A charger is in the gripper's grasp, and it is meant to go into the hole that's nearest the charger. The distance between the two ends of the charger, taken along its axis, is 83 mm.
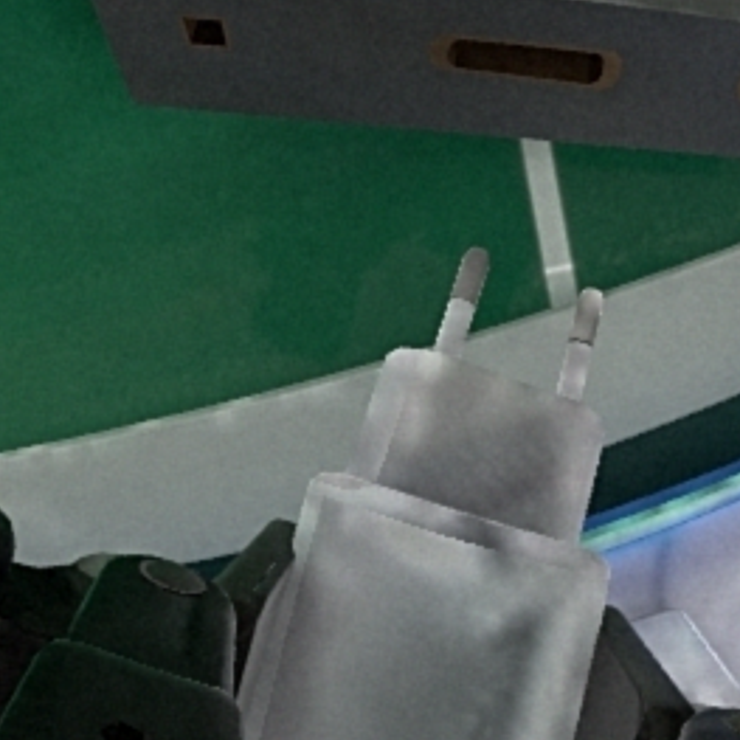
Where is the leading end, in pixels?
(537, 270)

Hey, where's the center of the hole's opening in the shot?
(527, 60)

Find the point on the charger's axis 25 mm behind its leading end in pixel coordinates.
(492, 426)

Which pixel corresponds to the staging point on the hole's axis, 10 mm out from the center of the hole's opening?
(527, 109)

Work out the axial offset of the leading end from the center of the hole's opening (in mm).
35 mm

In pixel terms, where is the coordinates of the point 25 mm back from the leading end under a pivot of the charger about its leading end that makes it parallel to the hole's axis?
(539, 433)

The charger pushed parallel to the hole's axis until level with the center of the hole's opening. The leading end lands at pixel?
(535, 84)

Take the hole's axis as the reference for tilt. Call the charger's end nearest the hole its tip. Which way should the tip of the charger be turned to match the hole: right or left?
Left

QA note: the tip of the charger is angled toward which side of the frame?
Right

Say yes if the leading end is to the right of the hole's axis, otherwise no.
Yes

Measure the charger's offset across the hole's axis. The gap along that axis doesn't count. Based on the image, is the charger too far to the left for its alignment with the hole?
No

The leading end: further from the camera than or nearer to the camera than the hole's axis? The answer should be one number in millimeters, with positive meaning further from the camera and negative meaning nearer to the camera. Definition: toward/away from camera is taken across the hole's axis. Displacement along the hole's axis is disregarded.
7

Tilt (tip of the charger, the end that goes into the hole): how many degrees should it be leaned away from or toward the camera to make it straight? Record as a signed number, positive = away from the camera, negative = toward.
-2.3°

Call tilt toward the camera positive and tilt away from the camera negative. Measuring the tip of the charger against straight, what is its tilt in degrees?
-2.3°

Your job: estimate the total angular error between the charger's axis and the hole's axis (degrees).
15.2°
